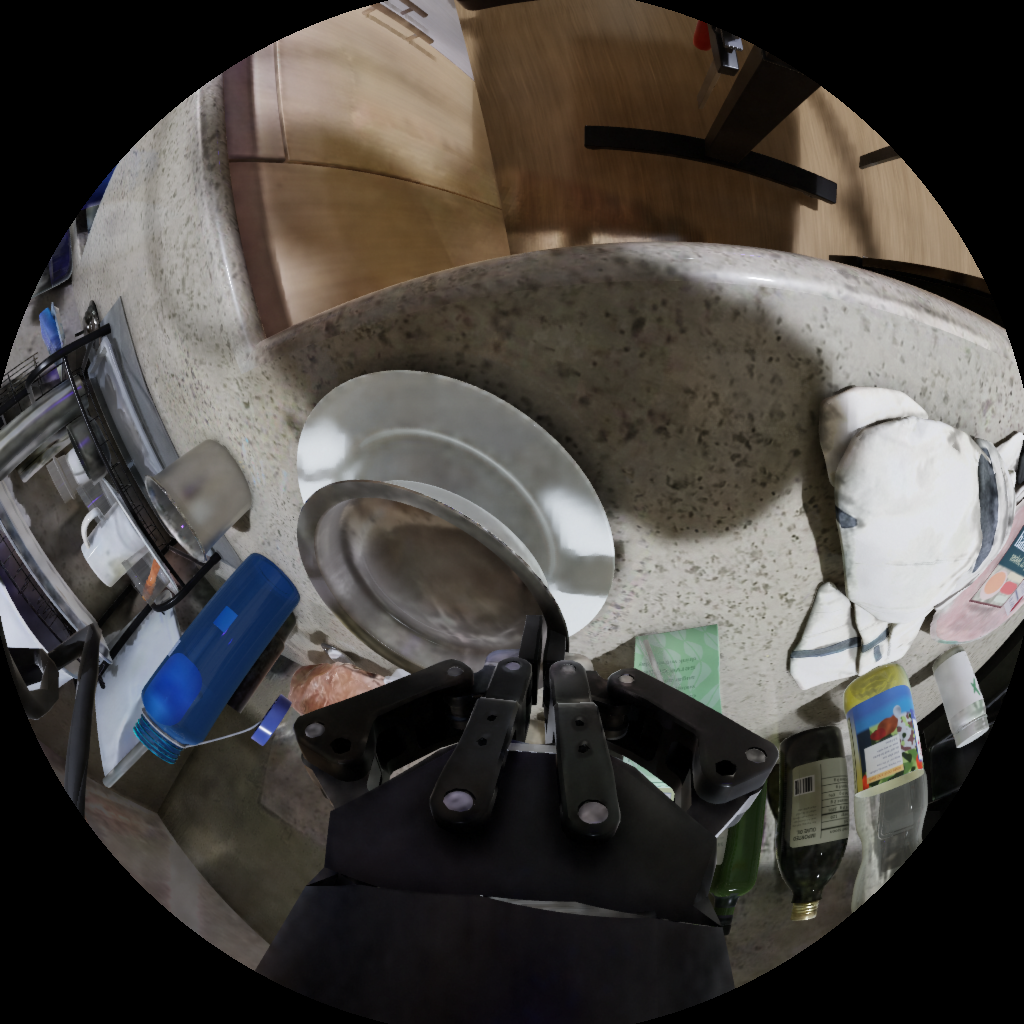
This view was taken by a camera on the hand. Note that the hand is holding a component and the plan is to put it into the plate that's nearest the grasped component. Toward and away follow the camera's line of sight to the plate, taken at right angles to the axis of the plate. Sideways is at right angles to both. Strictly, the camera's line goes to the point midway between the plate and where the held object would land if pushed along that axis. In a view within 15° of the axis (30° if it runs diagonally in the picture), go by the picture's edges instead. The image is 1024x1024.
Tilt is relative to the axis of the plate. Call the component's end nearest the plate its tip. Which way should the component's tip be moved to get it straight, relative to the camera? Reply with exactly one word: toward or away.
toward
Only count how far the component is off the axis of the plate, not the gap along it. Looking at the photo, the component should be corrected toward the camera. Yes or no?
No
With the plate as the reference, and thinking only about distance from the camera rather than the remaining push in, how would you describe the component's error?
Closer to the camera than the target
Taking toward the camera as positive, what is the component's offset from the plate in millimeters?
28.8 mm
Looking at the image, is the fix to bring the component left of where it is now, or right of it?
The fix is to bring it left.
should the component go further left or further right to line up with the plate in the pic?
further left
